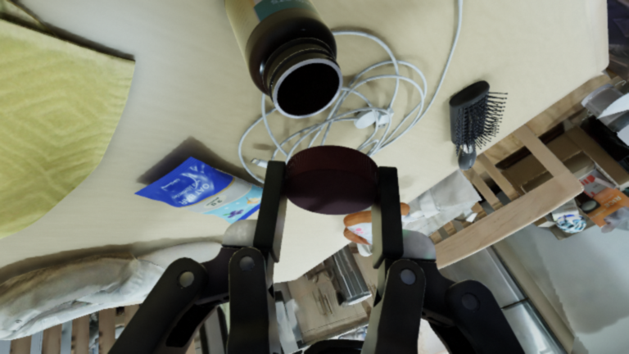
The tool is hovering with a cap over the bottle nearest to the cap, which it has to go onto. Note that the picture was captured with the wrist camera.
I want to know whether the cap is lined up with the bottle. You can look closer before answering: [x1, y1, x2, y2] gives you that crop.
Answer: [190, 30, 440, 280]
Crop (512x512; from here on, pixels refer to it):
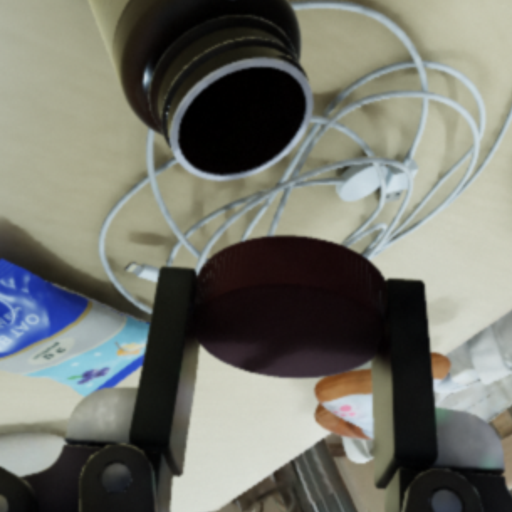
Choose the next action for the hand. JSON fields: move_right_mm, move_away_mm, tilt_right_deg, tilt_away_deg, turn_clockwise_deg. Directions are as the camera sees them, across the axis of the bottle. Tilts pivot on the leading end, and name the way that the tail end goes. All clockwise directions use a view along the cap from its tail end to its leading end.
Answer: {"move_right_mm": 7.0, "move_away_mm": -10.1, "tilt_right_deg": 23, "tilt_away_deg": 9, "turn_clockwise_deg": 0}
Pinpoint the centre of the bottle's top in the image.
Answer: (243, 125)
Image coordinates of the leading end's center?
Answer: (290, 294)
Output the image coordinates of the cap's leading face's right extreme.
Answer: (386, 283)
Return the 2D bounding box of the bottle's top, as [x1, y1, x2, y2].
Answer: [170, 59, 314, 181]
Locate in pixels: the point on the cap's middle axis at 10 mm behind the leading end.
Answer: (288, 334)
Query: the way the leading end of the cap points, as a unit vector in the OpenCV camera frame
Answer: [0.08, -0.84, 0.53]
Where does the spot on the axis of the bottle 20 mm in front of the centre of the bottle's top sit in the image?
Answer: (274, 187)
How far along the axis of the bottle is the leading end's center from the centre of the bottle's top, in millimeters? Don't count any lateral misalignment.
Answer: 39.9 mm
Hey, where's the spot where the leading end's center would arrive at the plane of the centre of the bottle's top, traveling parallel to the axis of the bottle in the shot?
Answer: (230, 165)
